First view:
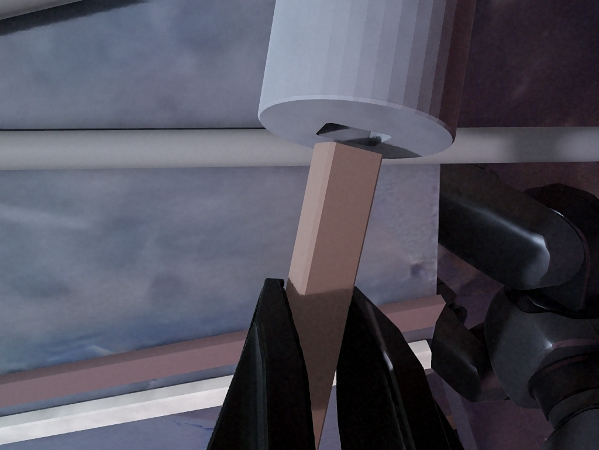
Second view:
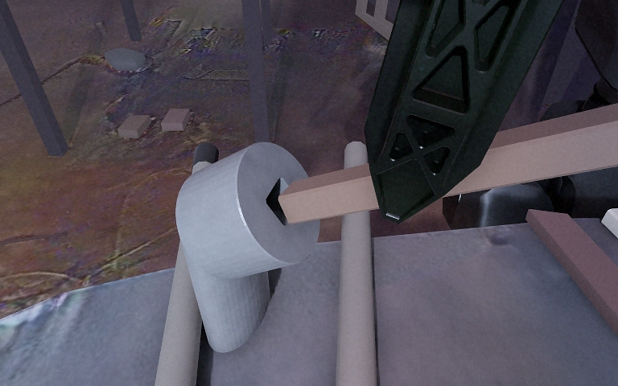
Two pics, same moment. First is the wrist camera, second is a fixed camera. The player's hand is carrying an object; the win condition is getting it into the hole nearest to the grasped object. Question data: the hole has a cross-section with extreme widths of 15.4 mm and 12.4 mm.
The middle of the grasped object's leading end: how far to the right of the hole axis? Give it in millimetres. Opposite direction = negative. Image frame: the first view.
0
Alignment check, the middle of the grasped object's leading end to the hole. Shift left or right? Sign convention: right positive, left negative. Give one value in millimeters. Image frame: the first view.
0
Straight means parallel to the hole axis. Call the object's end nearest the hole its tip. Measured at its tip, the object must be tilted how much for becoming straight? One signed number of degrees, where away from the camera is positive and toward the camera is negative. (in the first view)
+6°
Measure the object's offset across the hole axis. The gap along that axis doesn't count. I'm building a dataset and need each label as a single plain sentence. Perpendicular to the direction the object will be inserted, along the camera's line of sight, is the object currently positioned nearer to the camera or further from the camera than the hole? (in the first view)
It is positioned further from the camera.
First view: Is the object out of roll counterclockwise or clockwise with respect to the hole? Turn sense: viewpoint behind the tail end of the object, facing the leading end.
Clockwise
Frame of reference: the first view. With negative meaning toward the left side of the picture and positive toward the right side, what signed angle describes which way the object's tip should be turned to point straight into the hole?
-3°
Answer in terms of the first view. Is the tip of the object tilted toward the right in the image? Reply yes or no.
yes
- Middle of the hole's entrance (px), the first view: [352, 135]
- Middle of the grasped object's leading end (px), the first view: [348, 149]
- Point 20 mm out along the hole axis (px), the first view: [338, 219]
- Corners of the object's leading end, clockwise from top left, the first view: [313, 143], [332, 141], [385, 155], [361, 155]
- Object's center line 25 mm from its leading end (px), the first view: [327, 250]
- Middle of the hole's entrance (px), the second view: [283, 200]
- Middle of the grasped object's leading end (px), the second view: [292, 202]
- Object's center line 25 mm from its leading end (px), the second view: [356, 188]
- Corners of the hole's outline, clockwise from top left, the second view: [280, 175], [299, 200], [285, 227], [264, 201]
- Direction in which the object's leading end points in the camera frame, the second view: [-0.84, 0.18, 0.51]
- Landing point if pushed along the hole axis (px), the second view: [286, 204]
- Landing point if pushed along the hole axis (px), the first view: [350, 137]
